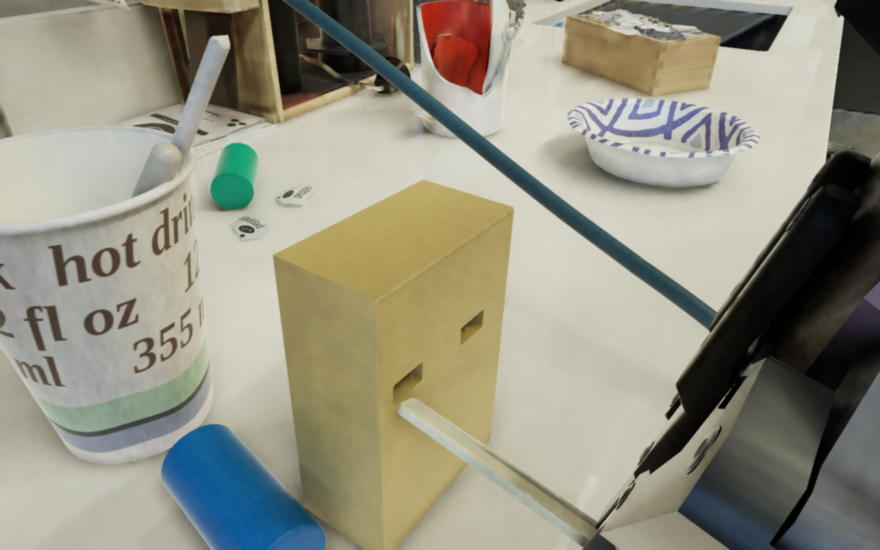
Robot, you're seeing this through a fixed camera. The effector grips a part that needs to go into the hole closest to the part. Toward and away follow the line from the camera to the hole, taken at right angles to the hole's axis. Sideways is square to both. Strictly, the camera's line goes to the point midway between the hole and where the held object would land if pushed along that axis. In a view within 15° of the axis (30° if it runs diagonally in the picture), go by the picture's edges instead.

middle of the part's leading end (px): (404, 403)
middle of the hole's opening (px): (408, 382)
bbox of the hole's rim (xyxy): [393, 361, 422, 405]
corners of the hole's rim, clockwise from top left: (393, 386), (422, 361), (422, 379), (393, 405)
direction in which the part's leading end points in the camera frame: [-0.80, -0.47, 0.37]
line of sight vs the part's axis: 72 degrees
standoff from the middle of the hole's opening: 2 mm
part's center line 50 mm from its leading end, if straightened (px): (557, 485)
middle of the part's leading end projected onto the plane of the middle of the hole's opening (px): (399, 401)
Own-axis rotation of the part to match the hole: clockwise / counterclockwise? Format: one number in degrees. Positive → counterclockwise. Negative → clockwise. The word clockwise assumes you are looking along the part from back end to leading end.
25
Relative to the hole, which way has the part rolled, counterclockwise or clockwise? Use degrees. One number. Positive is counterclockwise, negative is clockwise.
-25
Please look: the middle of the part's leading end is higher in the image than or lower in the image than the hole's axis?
lower
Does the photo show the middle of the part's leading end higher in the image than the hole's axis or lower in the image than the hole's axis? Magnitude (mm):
lower, 6 mm
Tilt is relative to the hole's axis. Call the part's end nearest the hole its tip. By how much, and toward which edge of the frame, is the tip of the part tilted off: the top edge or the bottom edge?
7° toward the top edge
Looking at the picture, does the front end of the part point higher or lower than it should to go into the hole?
higher
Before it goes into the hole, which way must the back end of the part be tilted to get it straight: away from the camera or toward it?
The back end must be tilted 8° toward the camera.
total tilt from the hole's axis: 11 degrees
